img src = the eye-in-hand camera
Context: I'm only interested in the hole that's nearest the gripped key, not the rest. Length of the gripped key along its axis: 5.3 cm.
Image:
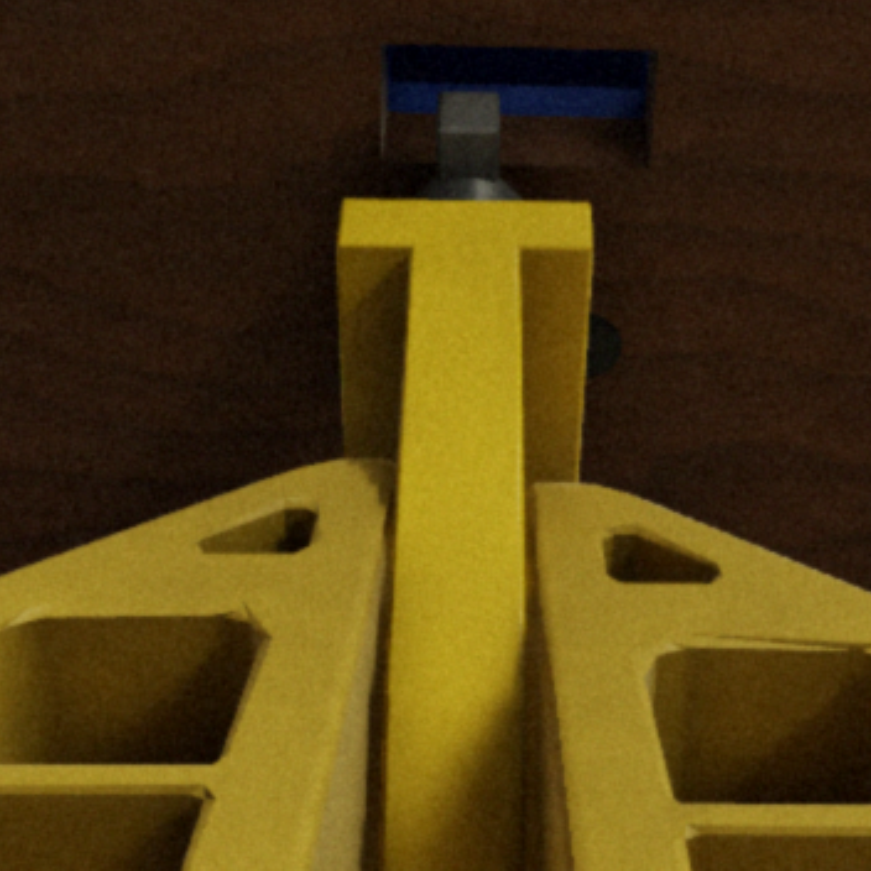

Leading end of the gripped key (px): (467, 184)
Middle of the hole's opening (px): (517, 106)
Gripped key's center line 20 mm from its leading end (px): (462, 416)
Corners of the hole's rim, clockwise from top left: (381, 45), (657, 52), (648, 165), (382, 158)
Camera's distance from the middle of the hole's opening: 12.1 cm
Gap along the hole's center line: 1.5 mm
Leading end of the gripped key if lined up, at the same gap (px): (517, 119)
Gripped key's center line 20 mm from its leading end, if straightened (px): (458, 391)
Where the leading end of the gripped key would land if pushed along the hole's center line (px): (468, 171)
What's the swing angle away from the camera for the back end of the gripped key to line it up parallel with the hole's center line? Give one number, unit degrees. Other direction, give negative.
-6
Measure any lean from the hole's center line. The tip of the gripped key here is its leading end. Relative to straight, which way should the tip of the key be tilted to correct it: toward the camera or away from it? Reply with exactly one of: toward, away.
away
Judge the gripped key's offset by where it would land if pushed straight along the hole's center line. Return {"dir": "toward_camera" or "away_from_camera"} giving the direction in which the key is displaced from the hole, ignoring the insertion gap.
{"dir": "away_from_camera"}
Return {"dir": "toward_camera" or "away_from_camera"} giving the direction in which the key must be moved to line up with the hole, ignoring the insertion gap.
{"dir": "toward_camera"}
